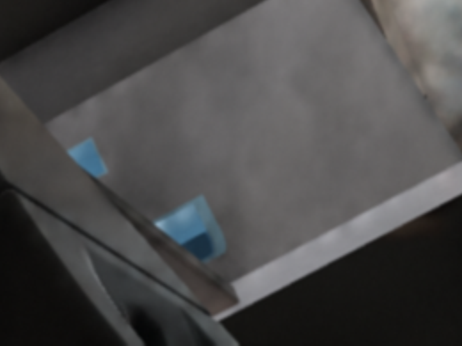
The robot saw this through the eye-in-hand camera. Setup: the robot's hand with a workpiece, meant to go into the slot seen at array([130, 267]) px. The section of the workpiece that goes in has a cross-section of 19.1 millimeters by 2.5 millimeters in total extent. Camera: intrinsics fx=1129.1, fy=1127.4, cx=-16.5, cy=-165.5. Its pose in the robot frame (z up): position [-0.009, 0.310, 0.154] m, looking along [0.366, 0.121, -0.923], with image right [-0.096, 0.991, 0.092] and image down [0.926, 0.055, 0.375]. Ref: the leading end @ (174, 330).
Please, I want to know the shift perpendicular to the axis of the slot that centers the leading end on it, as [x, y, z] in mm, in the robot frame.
[-3.0, -6.2, -8.9]
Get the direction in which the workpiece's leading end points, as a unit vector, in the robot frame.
[0.71, 0.61, -0.36]
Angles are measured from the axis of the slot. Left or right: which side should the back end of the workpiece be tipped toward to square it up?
Right
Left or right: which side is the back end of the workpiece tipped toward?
Left
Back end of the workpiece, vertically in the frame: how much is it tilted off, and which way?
11°, up
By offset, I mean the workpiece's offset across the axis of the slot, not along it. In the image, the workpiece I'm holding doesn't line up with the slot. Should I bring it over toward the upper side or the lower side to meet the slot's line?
upper
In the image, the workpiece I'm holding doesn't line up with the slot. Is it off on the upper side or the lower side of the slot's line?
lower
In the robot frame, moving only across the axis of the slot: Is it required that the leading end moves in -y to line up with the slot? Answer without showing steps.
yes
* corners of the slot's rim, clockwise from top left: (47, 282), (193, 203), (217, 251), (68, 331)
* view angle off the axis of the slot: 16°
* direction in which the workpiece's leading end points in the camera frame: [0.50, 0.56, 0.66]
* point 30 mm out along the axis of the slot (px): (63, 239)
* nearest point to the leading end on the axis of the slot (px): (116, 261)
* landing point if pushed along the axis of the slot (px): (187, 333)
